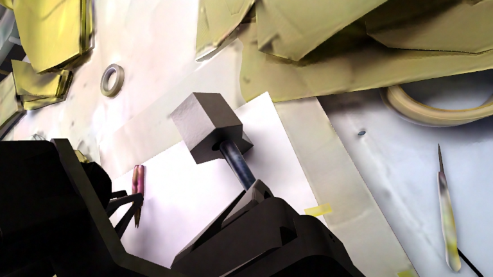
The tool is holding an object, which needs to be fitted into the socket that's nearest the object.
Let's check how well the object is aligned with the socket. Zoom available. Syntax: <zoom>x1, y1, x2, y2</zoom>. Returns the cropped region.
<zoom>180, 110, 280, 210</zoom>
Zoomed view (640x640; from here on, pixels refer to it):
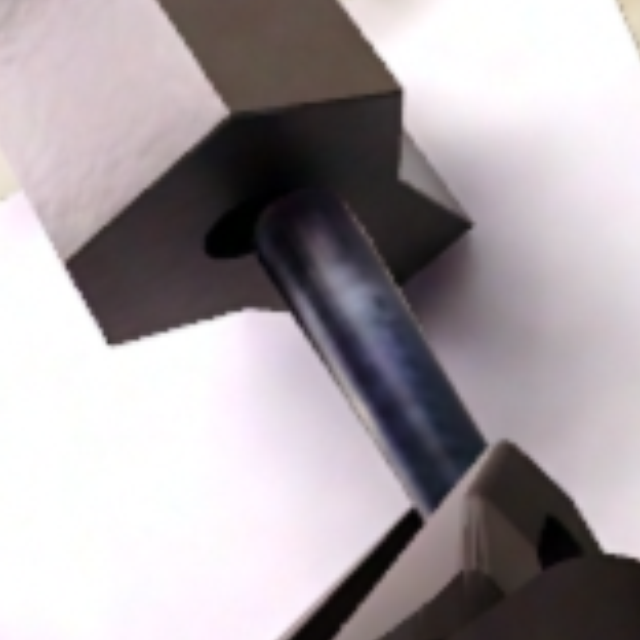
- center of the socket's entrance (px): (253, 225)
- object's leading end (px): (290, 212)
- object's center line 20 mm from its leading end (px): (356, 318)
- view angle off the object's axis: 65 degrees
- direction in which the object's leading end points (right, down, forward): [-0.52, -0.76, 0.38]
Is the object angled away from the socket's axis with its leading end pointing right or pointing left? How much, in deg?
1 degree right
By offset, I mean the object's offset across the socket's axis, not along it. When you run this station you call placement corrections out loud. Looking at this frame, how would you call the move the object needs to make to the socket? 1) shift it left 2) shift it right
1
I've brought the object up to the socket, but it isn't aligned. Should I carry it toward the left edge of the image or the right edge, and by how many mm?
The left edge, 6 mm
